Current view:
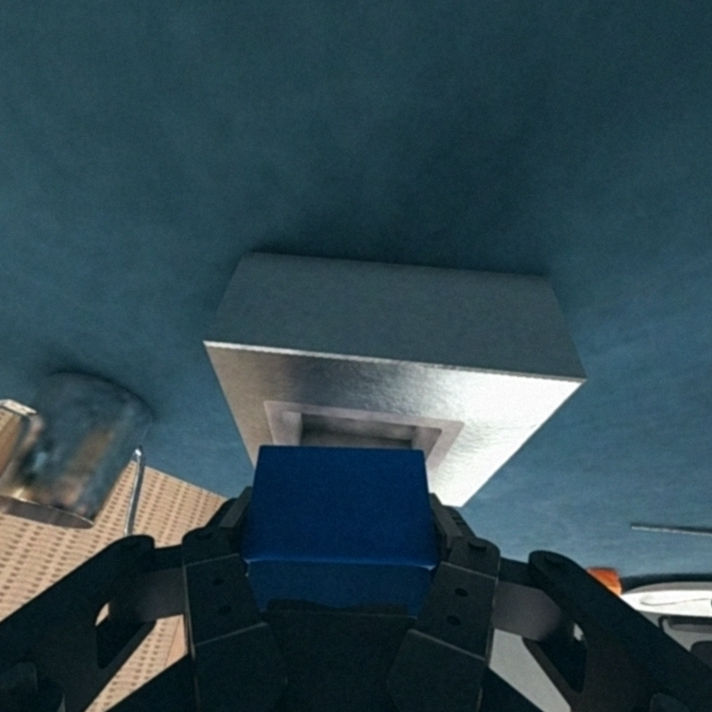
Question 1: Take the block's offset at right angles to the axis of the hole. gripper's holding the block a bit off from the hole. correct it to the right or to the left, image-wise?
to the right
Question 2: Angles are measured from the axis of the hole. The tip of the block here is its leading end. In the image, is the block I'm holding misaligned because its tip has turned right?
No
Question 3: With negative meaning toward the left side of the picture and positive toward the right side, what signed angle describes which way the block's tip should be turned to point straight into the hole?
+5°
